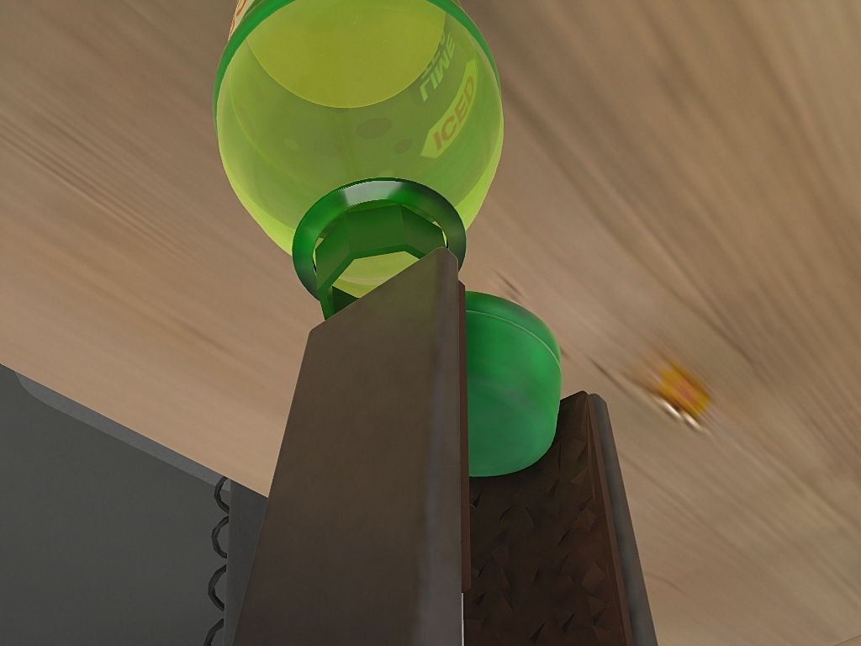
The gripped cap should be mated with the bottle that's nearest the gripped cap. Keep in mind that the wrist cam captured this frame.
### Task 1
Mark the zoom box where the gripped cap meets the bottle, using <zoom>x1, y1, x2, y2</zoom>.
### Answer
<zoom>280, 120, 690, 530</zoom>
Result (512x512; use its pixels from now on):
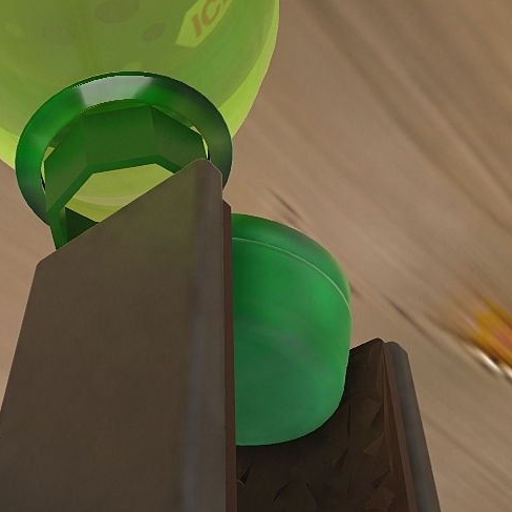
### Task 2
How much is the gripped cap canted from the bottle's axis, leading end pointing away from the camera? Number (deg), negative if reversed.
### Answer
-5
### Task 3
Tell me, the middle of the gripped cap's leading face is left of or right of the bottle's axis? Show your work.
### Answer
Leading end at (237, 288), bottle at (134, 225)
Gap along the axis ≈ 14.6 mm
Pushed straight on, it lands at (219, 215)
Its miss has a component of 84.8 px right
Scale that way ≈ 7.18 px/mm
Offset = 84.8 / 7.18 = 11.8 mm
=> Right
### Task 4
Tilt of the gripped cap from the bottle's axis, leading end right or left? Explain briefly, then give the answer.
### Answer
Leading end at (237, 288)
10 mm back along its center line: (225, 352)
If it were straight, that would be at (251, 346)
The difference has a component of 25.9 px left
At about 8.16 px/mm, that's 25.9 / 8.16 = 3.2 mm
Its back end leans asin(3.2 / 10) = 19° that way, so its leading end points right
=> Right
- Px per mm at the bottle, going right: 7.2
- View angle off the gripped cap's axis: 53°
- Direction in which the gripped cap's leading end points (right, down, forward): [0.17, -0.76, 0.63]
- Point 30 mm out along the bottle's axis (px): (160, 394)
